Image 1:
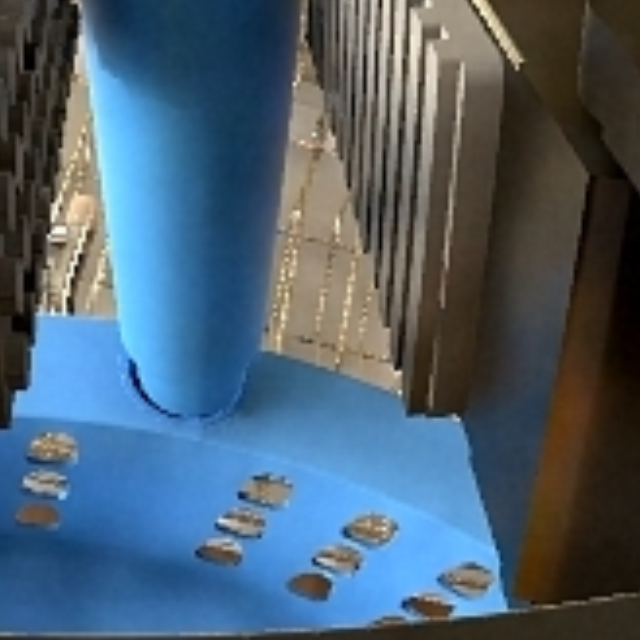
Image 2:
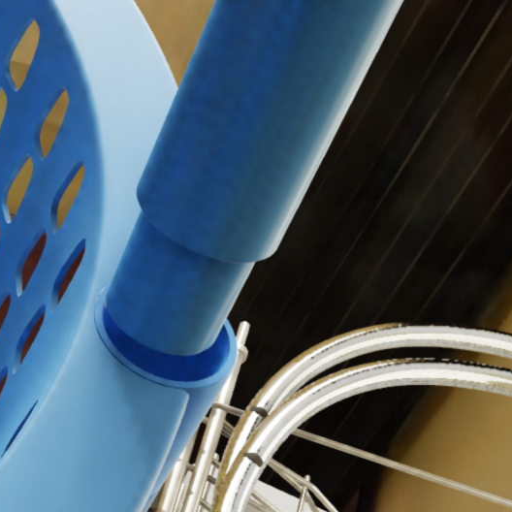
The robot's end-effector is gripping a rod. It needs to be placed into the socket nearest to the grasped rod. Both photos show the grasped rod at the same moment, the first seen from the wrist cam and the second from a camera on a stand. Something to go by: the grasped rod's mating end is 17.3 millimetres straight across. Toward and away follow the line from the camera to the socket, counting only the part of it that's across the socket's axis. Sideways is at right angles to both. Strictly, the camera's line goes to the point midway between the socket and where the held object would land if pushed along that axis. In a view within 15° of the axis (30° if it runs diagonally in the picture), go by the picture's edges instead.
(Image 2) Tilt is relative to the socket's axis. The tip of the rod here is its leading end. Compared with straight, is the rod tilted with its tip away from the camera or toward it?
It's tilted with its tip toward the camera.
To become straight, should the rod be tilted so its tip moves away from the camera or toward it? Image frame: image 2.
It should be tilted so its tip moves away from the camera.
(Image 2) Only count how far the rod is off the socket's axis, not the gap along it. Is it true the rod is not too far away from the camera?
Yes
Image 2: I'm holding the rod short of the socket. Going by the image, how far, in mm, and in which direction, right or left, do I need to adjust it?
1.6 mm, right
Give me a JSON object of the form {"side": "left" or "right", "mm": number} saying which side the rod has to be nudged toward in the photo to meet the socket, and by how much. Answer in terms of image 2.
{"side": "right", "mm": 1.6}
